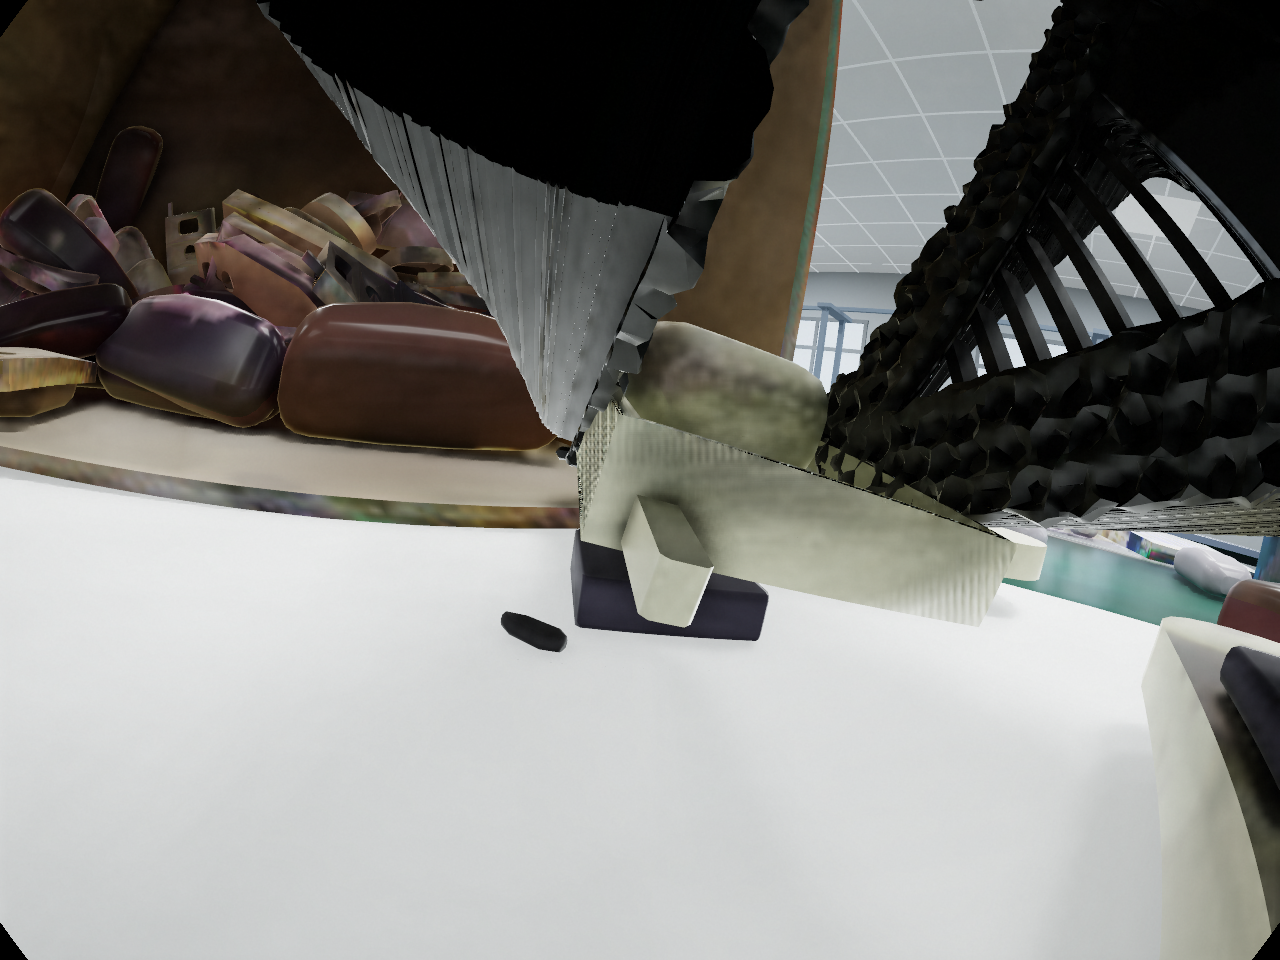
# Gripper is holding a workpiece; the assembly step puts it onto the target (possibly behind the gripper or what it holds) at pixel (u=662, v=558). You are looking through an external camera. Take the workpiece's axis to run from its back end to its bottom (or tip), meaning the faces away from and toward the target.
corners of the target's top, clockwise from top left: (573, 526), (717, 543), (775, 596), (579, 577)
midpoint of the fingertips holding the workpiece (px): (707, 440)
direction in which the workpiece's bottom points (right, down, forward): [-0.31, 0.92, 0.23]
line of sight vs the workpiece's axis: 82 deg
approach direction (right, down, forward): [-0.16, 0.98, 0.12]
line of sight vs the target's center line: 75 deg
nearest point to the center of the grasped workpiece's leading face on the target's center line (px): (681, 445)
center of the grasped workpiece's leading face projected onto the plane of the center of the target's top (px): (666, 559)
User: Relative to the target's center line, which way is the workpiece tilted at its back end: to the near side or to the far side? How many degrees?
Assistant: near side, 6 deg
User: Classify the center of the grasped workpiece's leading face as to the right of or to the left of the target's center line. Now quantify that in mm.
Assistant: right, 0.7 mm
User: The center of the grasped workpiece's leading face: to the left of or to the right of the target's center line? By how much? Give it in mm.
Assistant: right, 0.7 mm
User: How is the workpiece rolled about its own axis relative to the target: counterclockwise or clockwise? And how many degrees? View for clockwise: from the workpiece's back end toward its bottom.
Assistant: counterclockwise, 1 deg
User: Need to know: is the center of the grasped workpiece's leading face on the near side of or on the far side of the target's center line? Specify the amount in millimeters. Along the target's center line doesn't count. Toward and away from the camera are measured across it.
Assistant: near side, 0.1 mm
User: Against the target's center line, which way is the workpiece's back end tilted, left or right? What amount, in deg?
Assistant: right, 9 deg
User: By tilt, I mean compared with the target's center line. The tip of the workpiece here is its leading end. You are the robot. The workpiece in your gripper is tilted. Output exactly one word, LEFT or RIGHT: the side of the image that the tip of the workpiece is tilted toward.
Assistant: LEFT
